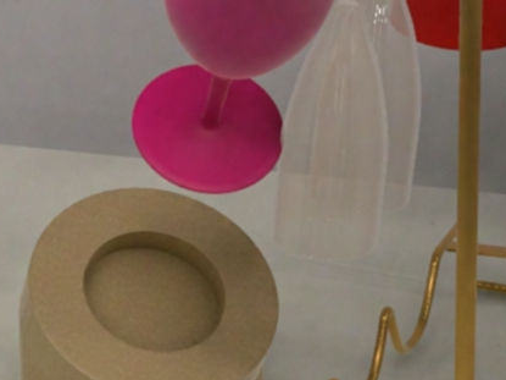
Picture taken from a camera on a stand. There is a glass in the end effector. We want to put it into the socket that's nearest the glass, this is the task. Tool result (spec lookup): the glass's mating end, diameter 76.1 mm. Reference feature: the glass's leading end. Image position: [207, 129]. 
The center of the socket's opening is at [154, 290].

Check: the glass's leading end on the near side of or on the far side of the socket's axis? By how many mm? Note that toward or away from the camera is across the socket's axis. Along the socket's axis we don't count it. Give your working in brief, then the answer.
Leading end at [207, 129], socket at [154, 290]
Gap along the axis ≈ 142.4 mm
Pushed straight in, it lands at [150, 290]
Its miss has a component of 1.3 px to the near side
Scale that way ≈ 1.5 px/mm
Offset = 1.3 / 1.5 = 0.9 mm
Final answer: 0.9 mm to the near side

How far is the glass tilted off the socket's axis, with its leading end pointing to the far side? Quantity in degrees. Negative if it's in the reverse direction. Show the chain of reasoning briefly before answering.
If it were straight, the glass would be seen about 40° from end-on
It's seen about 35° from end-on
Its back end leans 40 - 35 = 5° to the near side, so its leading end points to the far side
Final answer: +5

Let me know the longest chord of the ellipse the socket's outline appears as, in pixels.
145

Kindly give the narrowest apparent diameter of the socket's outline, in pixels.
117

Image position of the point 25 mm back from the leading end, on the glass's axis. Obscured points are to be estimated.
[215, 100]

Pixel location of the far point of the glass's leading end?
[228, 70]

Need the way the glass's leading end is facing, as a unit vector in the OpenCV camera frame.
[-0.10, 0.48, 0.87]

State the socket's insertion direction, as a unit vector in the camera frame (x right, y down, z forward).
[-0.17, 0.54, 0.83]

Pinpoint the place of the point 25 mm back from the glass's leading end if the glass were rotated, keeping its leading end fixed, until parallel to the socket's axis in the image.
[218, 98]

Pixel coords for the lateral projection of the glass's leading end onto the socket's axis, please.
[211, 129]
